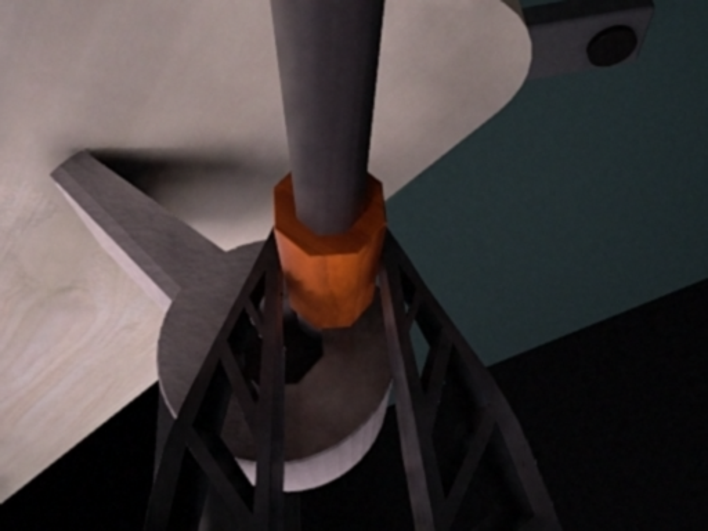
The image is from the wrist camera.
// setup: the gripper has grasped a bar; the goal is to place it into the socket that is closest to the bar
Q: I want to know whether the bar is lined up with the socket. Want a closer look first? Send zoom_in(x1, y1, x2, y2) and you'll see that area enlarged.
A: zoom_in(130, 0, 570, 440)
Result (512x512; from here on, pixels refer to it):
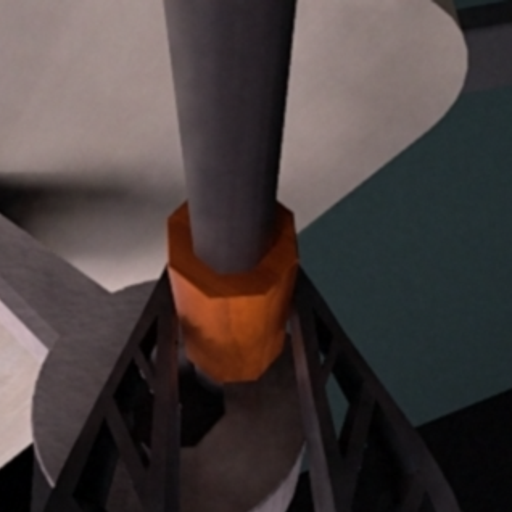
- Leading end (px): (233, 336)
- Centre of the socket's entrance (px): (171, 397)
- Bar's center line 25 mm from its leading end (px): (232, 280)
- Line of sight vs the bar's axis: 19 degrees
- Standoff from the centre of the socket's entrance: 8.2 mm
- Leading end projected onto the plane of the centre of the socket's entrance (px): (234, 354)
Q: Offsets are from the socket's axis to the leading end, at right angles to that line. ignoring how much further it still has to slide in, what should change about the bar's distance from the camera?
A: make it closer
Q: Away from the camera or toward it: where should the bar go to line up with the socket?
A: Toward it
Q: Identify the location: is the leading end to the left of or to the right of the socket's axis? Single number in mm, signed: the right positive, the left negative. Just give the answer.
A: +13.0
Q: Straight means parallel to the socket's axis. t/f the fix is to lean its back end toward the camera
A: false
